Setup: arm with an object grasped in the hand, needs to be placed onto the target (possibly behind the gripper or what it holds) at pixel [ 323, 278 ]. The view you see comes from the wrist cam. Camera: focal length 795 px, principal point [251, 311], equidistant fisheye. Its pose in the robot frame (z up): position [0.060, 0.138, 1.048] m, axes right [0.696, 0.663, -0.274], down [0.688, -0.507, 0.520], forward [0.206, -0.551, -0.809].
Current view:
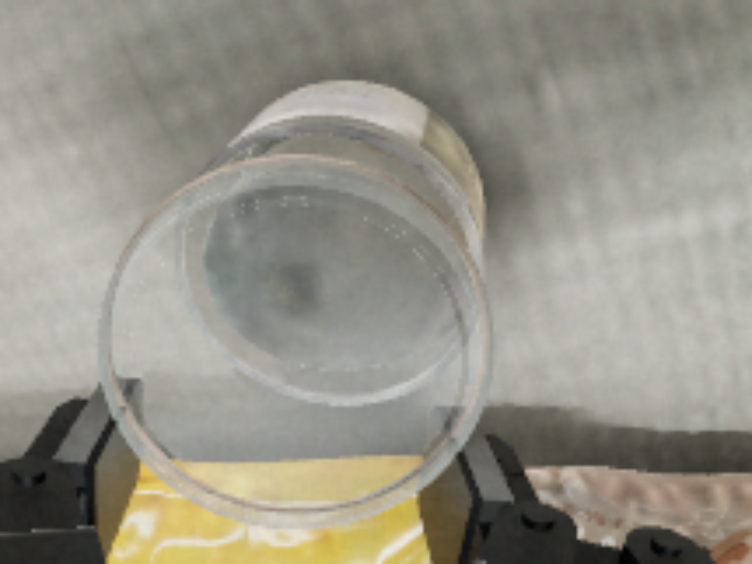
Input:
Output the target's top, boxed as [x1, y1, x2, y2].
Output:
[172, 124, 485, 406]
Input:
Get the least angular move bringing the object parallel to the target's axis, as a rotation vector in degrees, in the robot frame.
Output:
[17, -1, 0]
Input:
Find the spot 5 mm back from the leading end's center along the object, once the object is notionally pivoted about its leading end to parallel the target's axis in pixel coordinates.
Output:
[288, 367]
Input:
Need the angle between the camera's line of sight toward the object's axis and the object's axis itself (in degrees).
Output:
24
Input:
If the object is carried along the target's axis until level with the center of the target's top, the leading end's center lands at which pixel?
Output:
[323, 282]
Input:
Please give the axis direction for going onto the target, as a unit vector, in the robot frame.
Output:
[0.00, 0.00, -1.00]
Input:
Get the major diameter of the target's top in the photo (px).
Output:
322
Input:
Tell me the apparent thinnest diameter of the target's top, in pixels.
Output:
275
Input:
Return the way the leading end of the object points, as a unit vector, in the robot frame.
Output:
[-0.01, -0.29, -0.96]
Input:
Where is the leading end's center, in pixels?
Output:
[295, 349]
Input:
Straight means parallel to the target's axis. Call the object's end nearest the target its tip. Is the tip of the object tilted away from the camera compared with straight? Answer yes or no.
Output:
yes
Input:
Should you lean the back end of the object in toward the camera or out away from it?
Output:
away
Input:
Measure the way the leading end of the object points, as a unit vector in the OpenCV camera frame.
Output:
[0.07, -0.36, 0.93]
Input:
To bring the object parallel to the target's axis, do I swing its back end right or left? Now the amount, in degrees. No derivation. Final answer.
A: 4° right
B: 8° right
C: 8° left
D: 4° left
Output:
C
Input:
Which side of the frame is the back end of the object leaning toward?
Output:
Right
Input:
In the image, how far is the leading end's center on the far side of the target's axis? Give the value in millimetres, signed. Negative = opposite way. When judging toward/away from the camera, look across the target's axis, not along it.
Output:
0.8
